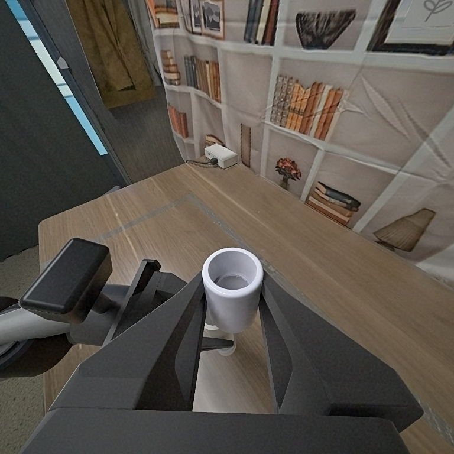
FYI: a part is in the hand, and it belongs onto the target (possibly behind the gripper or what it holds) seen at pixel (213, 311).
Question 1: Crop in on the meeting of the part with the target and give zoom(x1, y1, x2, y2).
zoom(150, 240, 290, 380)
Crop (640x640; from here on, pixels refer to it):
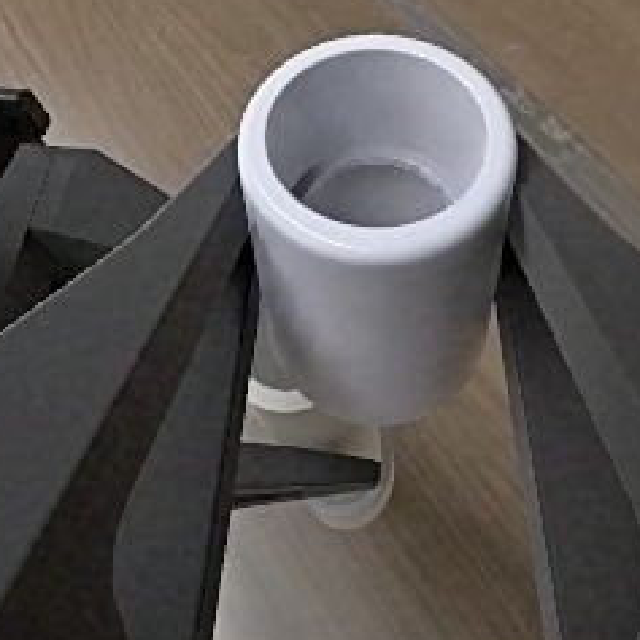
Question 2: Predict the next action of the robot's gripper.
Tilt the part's tail end 12° toward the bottom of the picture, pivoting on its lower end. Move the part 15 mm to the left and 2 mm toward the top of the picture. Then guide it straight on.
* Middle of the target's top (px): (290, 324)
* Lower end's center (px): (377, 307)
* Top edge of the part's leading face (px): (375, 210)
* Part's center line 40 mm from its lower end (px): (376, 139)
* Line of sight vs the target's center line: 16°
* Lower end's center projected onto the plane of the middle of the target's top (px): (379, 336)
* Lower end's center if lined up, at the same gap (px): (278, 295)
